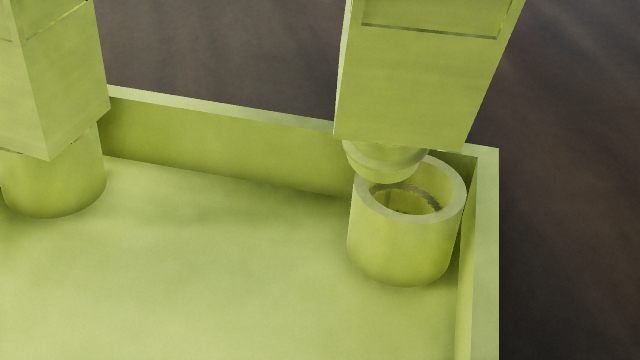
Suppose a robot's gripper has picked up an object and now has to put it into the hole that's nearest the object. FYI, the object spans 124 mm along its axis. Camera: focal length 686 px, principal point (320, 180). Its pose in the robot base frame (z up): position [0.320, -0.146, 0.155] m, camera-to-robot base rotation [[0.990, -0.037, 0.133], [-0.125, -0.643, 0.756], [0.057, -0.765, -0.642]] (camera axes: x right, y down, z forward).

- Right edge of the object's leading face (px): (420, 160)
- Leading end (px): (383, 153)
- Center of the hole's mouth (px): (410, 185)
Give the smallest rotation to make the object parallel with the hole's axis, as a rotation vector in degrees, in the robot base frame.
[-18, 1, 0]
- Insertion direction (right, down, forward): [-0.06, 0.76, 0.64]
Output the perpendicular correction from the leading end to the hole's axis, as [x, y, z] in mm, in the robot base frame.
[8.7, -1.9, 0.0]
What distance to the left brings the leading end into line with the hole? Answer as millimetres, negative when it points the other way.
-8.8
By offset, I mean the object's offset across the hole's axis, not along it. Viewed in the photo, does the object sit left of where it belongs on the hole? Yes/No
Yes
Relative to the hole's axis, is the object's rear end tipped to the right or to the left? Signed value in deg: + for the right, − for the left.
+4
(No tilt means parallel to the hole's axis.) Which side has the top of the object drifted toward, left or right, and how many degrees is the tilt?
Right, 4°
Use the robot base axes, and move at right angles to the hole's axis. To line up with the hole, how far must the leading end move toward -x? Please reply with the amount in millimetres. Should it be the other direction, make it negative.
-8.7
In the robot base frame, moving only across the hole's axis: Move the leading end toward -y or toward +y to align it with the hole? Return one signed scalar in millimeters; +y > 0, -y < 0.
-1.9
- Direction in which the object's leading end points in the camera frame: [-0.07, 0.53, 0.85]
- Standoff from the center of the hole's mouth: 10.3 mm
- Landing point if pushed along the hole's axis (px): (378, 182)
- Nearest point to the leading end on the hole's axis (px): (415, 156)
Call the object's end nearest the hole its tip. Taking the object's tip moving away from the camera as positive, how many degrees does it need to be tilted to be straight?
-18°
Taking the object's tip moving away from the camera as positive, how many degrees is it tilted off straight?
18°
